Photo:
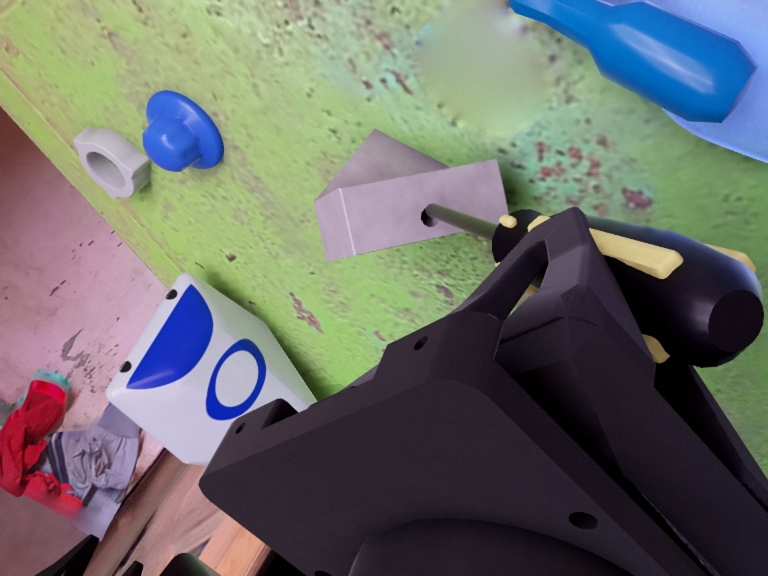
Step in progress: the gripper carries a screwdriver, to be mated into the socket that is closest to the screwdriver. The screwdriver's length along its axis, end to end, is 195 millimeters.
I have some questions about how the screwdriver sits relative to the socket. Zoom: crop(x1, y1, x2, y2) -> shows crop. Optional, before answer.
crop(370, 160, 470, 260)
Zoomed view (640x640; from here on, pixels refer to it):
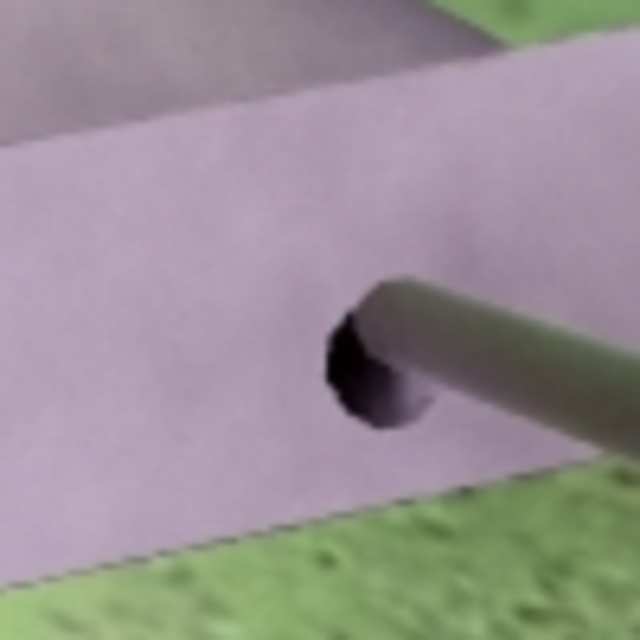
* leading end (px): (354, 305)
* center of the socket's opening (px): (384, 365)
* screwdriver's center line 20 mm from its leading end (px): (448, 339)
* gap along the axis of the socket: 6.0 mm
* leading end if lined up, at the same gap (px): (419, 355)
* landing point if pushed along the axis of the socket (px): (320, 316)

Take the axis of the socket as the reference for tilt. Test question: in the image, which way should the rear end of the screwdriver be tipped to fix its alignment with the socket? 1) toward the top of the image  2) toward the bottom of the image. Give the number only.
1

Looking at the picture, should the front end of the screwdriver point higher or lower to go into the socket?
lower

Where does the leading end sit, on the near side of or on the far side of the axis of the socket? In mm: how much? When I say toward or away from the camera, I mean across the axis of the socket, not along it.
3.5 mm to the near side

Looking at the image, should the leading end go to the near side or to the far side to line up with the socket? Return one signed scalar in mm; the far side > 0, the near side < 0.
+3.5

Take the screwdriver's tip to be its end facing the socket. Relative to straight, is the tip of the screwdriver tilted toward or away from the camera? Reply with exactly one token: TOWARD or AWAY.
AWAY

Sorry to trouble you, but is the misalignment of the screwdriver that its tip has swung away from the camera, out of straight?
Yes

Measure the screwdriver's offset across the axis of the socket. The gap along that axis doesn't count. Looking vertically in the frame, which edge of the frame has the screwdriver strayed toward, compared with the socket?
The top edge
